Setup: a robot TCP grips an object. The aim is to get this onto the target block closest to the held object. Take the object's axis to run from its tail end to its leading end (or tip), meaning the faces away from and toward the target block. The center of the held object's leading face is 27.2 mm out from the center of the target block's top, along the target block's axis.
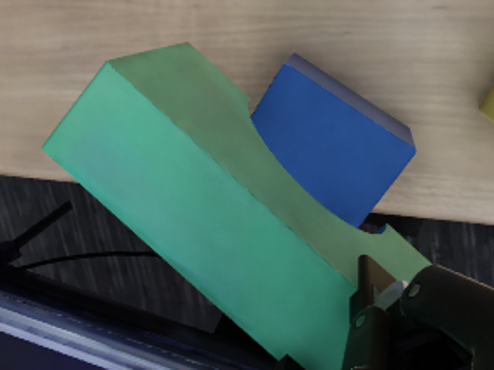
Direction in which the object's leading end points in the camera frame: [0.18, -0.25, 0.95]
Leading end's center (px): (290, 188)
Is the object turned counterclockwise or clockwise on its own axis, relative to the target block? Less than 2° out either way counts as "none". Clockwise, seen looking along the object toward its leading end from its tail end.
Clockwise
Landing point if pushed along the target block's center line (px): (298, 168)
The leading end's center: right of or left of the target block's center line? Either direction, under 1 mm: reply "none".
Left
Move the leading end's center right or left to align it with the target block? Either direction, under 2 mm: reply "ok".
Right
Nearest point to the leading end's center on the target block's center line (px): (301, 188)
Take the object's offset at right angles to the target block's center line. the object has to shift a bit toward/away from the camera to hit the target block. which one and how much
toward, 1.4 mm
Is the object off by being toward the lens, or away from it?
Away from the lens, 1.4 mm.
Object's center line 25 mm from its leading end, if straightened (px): (282, 211)
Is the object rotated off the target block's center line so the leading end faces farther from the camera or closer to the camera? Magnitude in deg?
1° farther
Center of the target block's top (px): (307, 168)
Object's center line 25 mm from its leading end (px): (282, 209)
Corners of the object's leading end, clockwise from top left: (188, 40), (447, 275), (386, 325), (138, 102)
